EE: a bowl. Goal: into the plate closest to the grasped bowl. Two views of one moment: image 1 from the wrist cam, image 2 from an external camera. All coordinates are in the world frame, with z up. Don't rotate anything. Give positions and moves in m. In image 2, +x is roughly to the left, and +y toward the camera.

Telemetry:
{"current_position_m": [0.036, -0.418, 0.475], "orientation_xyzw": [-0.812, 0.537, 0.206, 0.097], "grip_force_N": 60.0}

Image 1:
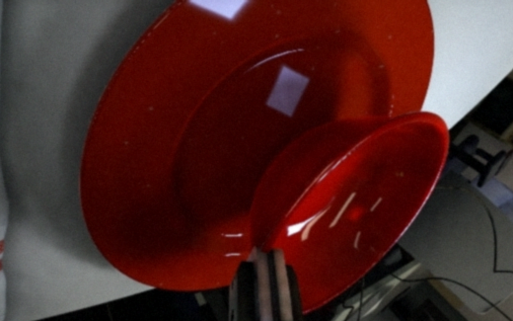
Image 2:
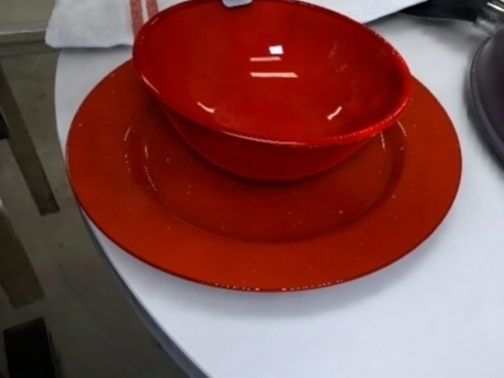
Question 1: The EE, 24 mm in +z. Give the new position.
[0.036, -0.418, 0.499]

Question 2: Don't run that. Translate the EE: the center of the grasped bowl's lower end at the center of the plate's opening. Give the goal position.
[0.035, -0.428, 0.470]

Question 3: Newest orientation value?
[-0.812, 0.537, 0.206, 0.097]
